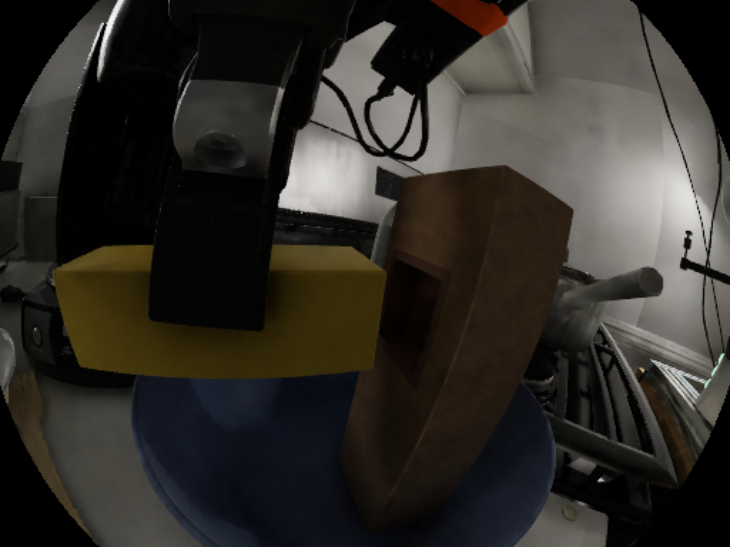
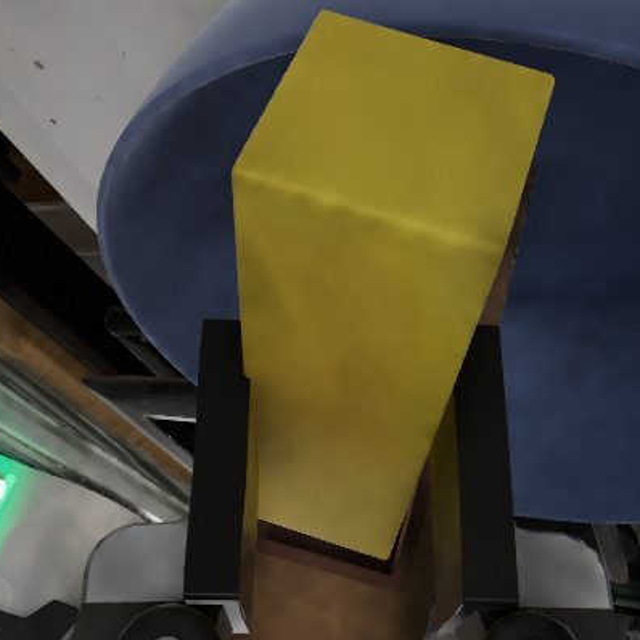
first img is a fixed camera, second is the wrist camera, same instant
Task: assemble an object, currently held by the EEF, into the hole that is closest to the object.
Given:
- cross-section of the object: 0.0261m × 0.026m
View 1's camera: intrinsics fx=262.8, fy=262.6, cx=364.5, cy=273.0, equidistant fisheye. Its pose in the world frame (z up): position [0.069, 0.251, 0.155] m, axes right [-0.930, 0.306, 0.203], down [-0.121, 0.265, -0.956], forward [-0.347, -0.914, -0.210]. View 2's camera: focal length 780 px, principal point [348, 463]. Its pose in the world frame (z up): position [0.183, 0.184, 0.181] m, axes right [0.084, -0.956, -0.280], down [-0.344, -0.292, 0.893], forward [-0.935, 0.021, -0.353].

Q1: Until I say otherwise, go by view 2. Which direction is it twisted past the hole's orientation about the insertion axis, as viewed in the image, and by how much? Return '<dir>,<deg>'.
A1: clockwise,3
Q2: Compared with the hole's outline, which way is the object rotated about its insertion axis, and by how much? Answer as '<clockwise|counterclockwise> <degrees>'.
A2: clockwise 3
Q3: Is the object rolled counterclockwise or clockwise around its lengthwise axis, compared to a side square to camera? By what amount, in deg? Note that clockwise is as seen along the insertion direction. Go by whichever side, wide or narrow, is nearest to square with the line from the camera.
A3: clockwise, 9°
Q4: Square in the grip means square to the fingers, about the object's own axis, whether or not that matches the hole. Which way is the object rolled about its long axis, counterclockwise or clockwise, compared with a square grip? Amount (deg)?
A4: clockwise, 18°
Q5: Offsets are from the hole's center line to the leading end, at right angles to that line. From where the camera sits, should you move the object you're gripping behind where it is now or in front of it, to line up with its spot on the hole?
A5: Behind
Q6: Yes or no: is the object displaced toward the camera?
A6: Yes
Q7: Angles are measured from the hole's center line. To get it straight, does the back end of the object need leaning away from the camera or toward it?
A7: Toward the camera
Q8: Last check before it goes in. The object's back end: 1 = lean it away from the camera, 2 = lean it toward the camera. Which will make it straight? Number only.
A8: 2
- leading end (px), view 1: [362, 303]
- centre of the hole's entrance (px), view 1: [404, 312]
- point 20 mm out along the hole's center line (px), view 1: [340, 307]
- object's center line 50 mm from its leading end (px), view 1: [175, 305]
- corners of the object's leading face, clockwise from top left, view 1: [352, 246], [387, 271], [373, 370], [345, 323]
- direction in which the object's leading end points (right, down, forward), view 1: [0.94, 0.00, 0.35]
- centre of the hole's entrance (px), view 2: [346, 493]
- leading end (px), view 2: [340, 478]
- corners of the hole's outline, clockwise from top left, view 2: [301, 416], [426, 452], [393, 576], [261, 537]
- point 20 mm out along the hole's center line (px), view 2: [354, 460]
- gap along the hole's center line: 14.8 mm
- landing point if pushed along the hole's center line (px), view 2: [335, 502]
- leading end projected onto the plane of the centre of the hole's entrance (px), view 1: [408, 306]
